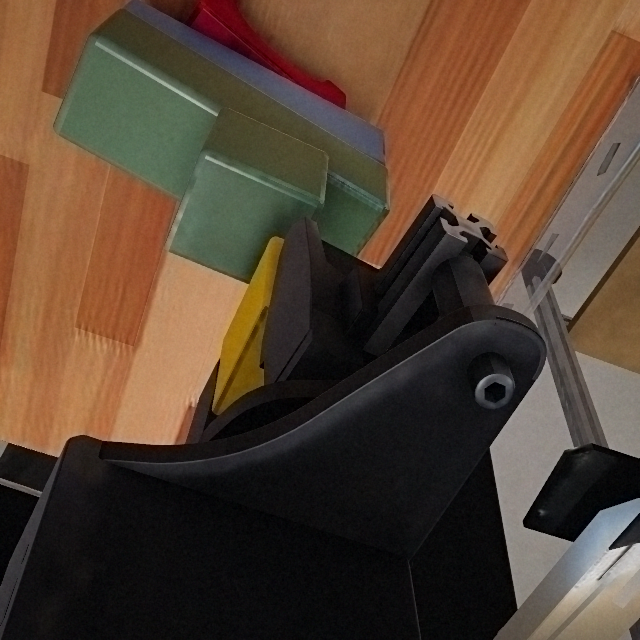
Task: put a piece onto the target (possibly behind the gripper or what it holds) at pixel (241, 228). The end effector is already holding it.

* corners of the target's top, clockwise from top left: (199, 148), (326, 204), (277, 299), (160, 251)
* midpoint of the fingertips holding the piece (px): (294, 319)
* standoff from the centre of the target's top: 19 mm
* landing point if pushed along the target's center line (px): (315, 267)
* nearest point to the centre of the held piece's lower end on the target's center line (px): (228, 271)
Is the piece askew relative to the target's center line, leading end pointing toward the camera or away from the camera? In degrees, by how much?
away, 1°
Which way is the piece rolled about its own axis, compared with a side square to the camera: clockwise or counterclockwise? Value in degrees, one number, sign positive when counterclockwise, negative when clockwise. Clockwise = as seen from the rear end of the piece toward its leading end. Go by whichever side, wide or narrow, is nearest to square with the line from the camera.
-23
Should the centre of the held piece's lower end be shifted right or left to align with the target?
left
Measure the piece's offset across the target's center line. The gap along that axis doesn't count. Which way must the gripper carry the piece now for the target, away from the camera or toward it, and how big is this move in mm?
Toward the camera, 6 mm.
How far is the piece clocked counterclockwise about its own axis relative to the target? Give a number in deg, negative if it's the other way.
0
